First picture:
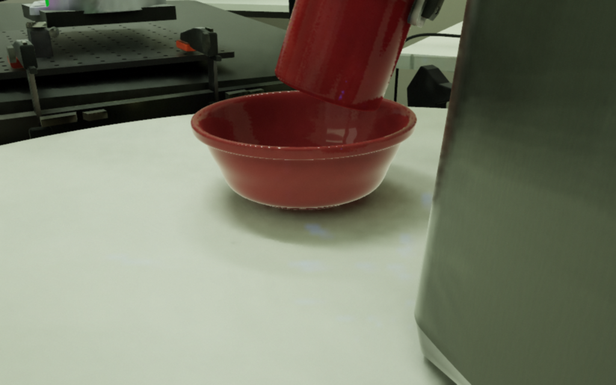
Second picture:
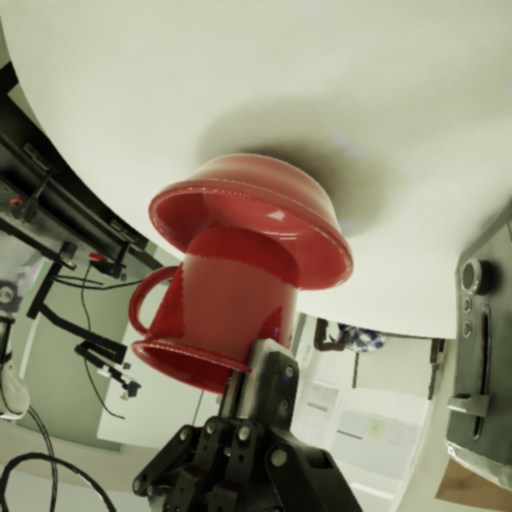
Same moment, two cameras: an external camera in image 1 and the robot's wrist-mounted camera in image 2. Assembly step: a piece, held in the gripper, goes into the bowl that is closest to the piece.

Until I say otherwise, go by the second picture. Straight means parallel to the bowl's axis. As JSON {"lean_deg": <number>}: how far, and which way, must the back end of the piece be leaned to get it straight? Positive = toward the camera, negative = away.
{"lean_deg": -19.1}
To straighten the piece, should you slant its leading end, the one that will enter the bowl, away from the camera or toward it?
toward
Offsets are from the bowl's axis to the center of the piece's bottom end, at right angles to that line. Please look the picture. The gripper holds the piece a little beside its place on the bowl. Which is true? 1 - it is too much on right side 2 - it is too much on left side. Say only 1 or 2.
1
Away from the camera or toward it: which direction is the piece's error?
Toward the camera.
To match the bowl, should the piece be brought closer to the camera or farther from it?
Farther
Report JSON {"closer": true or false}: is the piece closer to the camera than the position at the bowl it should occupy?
{"closer": true}
